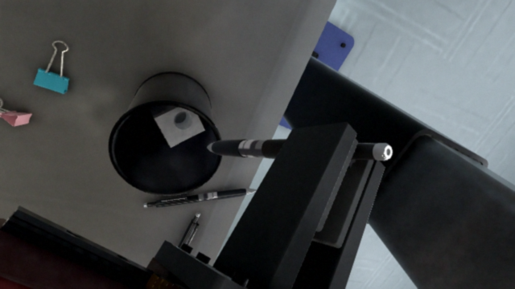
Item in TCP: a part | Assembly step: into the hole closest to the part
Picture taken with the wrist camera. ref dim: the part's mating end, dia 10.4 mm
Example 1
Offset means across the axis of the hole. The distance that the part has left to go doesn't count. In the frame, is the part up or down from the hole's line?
It's down from the line in the frame.
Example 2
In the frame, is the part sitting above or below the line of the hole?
Below
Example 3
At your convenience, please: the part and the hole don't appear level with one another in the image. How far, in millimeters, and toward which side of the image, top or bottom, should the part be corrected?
Toward the top, 10.9 mm
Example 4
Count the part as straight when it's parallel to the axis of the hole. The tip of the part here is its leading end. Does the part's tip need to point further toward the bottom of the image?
No
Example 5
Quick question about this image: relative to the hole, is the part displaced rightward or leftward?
It's displaced rightward.
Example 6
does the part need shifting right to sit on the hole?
no
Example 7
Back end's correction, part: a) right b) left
b
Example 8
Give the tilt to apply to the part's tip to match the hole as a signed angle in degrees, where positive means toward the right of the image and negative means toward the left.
+11°
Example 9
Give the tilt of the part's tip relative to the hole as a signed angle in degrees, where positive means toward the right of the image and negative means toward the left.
-11°
